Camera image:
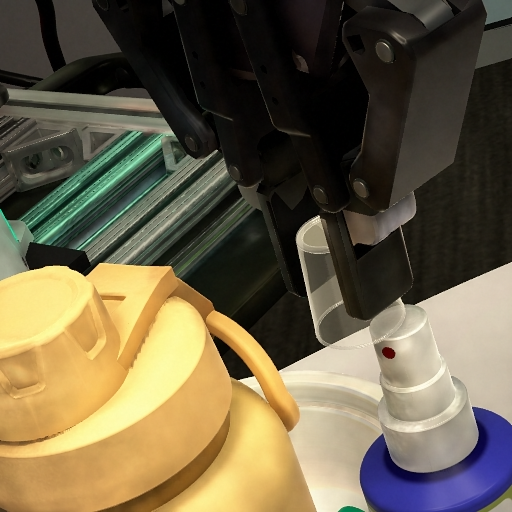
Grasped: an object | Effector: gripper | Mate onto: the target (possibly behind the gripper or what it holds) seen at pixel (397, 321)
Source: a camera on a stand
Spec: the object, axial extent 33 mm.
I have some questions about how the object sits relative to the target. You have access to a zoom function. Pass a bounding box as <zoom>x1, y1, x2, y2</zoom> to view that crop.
<zoom>260, 170, 470, 380</zoom>
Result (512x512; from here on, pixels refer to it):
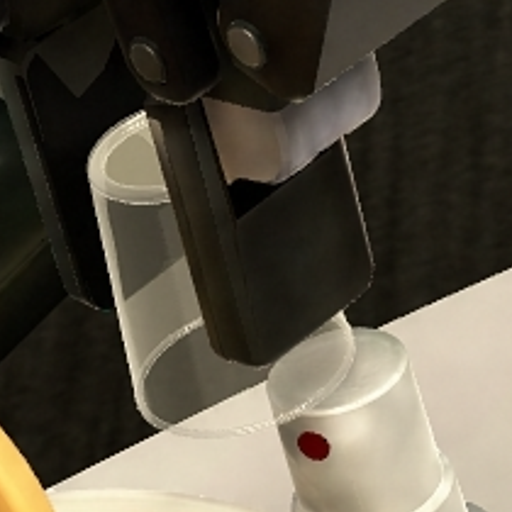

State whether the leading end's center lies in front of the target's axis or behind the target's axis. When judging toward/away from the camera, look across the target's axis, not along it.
behind

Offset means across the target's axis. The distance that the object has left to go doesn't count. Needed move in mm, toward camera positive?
3 mm
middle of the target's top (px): [335, 368]
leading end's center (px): [245, 370]
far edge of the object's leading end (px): [227, 312]
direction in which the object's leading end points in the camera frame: [0.29, 0.82, 0.49]
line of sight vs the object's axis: 57°
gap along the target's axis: 1 mm
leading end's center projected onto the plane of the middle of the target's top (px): [248, 379]
